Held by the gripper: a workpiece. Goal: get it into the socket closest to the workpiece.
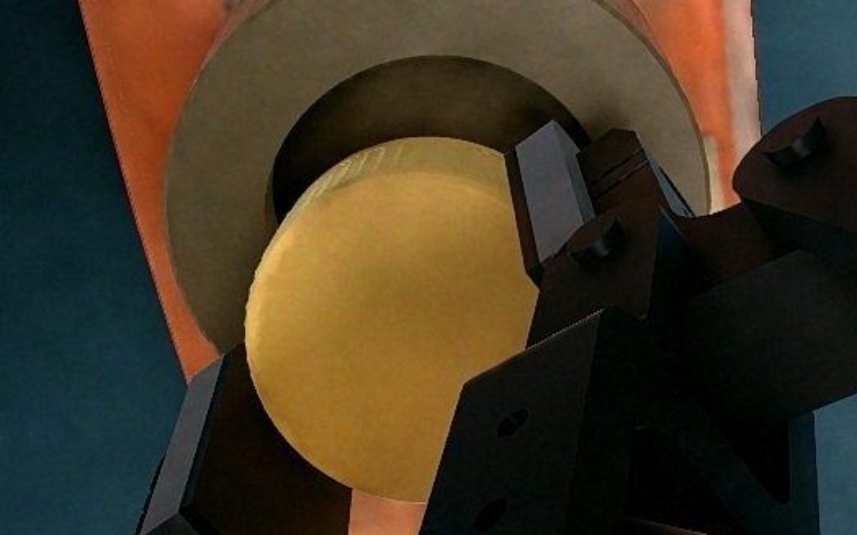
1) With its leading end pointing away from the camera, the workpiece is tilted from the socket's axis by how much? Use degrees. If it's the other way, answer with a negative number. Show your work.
If it were straight, the workpiece would be seen about 26° from end-on
It's seen about 18° from end-on
Its tail end leans 26 - 18 = 8° closer to the camera, so its leading end points farther from the camera
Answer: 8
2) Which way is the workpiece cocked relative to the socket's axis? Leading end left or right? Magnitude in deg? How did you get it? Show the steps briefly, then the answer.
Leading end at (431, 297)
10 mm back along its center line: (425, 323)
If it were straight, that would be at (431, 335)
The difference has a component of 6.0 px left
At about 8.72 px/mm, that's 6.0 / 8.72 = 0.7 mm
Its tail end leans asin(0.7 / 10) = 4° that way, so its leading end points right
Answer: Right, 4°
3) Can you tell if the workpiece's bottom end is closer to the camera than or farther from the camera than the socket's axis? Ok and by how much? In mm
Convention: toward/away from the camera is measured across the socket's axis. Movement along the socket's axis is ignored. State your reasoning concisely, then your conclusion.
Leading end at (431, 297), socket at (438, 222)
Gap along the axis ≈ 3.2 mm
Pushed straight in, it lands at (431, 285)
Its miss has a component of 63.6 px farther from the camera
Scale that way ≈ 7.48 px/mm
Offset = 63.6 / 7.48 = 8.5 mm
Answer: Farther, 8.5 mm
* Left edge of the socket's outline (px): (263, 223)
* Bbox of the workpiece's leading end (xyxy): [268, 137, 594, 448]
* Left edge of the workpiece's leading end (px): (268, 294)
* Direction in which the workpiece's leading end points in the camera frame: [0.04, -0.25, 0.97]
